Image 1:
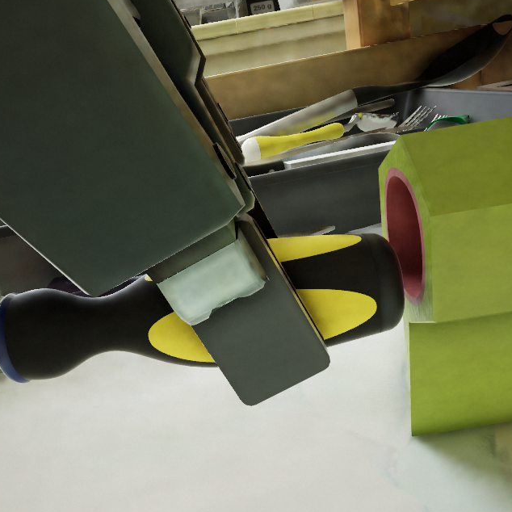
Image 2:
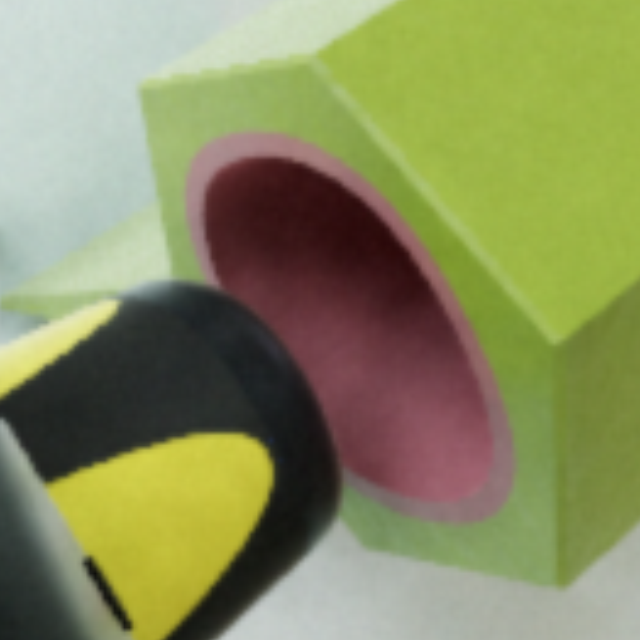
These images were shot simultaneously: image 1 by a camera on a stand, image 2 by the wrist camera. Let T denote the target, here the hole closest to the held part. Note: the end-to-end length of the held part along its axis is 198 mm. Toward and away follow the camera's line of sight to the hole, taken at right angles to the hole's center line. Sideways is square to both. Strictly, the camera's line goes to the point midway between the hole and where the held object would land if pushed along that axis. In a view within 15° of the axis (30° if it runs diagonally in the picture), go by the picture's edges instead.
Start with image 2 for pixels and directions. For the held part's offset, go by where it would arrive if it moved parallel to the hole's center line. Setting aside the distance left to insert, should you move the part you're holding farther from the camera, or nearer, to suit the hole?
Nearer
